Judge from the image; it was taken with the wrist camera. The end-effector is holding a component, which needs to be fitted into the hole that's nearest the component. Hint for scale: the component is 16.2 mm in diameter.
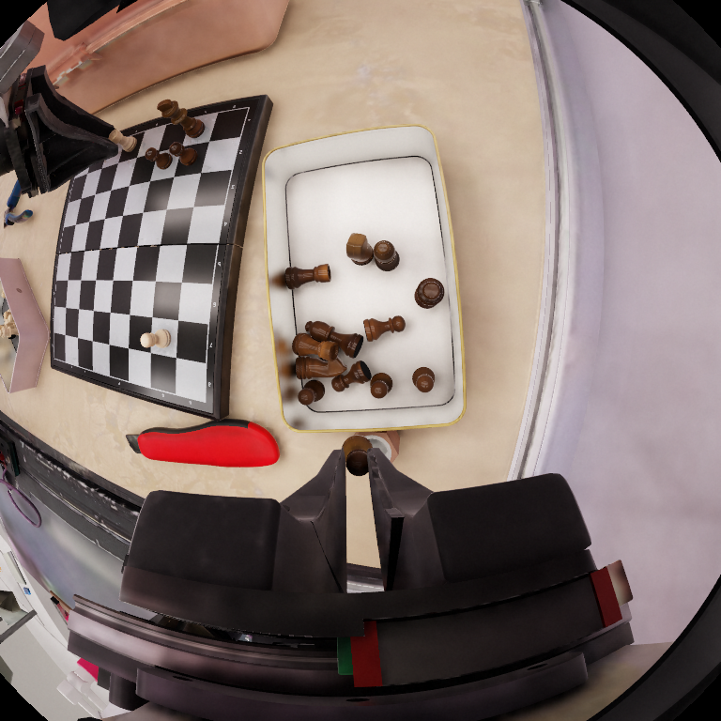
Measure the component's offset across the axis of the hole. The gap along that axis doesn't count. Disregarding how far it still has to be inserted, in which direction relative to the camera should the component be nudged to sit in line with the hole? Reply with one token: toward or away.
away
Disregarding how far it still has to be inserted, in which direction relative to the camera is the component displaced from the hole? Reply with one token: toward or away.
toward
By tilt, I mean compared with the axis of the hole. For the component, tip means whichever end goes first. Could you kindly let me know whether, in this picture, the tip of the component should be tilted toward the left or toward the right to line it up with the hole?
The tip should be tilted toward the right.
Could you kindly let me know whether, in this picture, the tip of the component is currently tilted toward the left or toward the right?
The tip is tilted toward the left.
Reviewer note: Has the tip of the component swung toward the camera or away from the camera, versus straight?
The tip has swung 8° away from the camera.
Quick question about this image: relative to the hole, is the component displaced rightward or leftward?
It's displaced leftward.
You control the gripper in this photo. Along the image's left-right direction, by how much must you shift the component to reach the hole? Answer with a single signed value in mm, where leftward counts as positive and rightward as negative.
-9.4 mm
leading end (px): [357, 448]
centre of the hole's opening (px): [372, 452]
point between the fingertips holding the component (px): [357, 443]
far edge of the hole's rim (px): [367, 465]
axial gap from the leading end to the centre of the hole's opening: 46.7 mm
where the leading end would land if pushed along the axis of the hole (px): [367, 421]
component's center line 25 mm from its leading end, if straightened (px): [348, 469]
